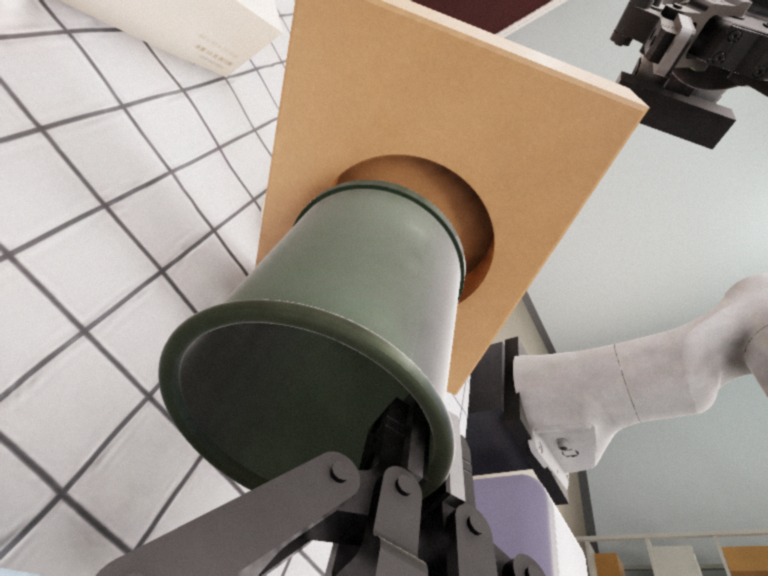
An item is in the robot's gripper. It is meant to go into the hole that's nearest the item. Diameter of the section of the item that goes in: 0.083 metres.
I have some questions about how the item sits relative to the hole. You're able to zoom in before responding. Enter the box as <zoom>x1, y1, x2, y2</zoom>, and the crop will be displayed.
<zoom>100, 126, 550, 576</zoom>
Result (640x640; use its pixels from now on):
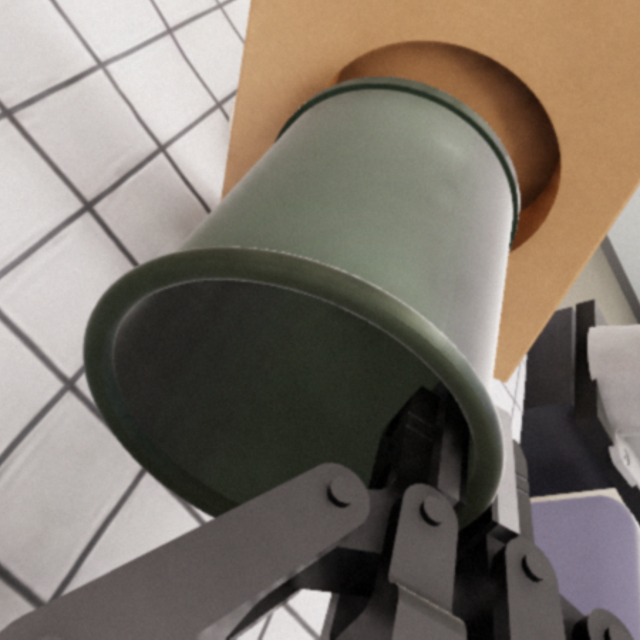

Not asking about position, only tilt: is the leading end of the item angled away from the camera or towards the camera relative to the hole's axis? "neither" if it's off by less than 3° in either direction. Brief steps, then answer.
Leading end at [392, 197]
50 mm back along its center line: [348, 292]
If it were straight, that would be at [347, 295]
The difference has a component of 3.1 px towards the camera
At about 2.68 px/mm, that's 3.1 / 2.68 = 1.2 mm
Its back end leans asin(1.2 / 50) = 1° that way, so its leading end points away from the camera
Final answer: neither

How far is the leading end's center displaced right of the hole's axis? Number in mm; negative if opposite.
-7.2

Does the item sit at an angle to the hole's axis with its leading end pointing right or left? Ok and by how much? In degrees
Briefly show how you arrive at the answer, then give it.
Leading end at [392, 197]
50 mm back along its center line: [348, 292]
If it were straight, that would be at [347, 295]
The difference has a component of 0.1 px right
At about 3.76 px/mm, that's 0.1 / 3.76 = 0.0 mm
Its back end leans asin(0.0 / 50) = 0° that way
Final answer: 0°

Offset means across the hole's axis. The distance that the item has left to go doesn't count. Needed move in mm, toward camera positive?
10.1 mm

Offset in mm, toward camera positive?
-10.1 mm

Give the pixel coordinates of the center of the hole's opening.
[429, 167]

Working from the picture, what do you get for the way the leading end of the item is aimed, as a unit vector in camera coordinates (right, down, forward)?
[0.22, -0.55, 0.81]

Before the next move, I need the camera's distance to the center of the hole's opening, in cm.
20.9 cm

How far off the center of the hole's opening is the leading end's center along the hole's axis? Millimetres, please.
9.9 mm

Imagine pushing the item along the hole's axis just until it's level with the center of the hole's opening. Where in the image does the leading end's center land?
[399, 182]
